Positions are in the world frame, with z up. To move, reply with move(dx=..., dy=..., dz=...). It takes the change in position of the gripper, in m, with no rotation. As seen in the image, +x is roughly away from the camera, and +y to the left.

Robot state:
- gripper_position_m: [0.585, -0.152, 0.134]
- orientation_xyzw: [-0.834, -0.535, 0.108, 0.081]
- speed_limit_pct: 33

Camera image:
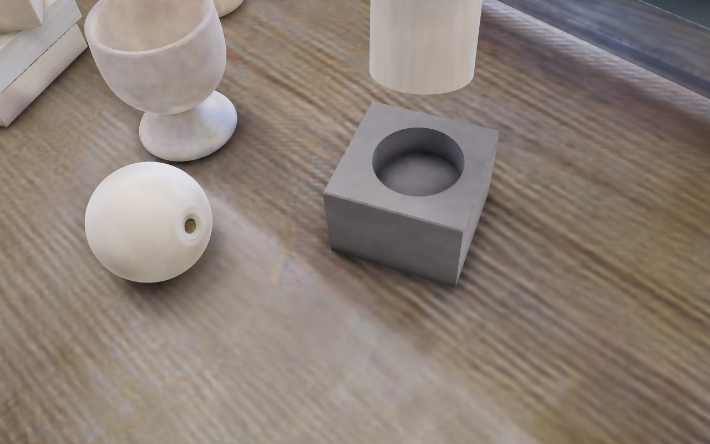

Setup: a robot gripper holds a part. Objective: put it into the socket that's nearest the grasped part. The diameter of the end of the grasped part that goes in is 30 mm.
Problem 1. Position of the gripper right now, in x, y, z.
[0.585, -0.152, 0.134]
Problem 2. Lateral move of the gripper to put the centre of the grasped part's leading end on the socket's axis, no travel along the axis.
move(dx=0.000, dy=0.000, dz=0.000)
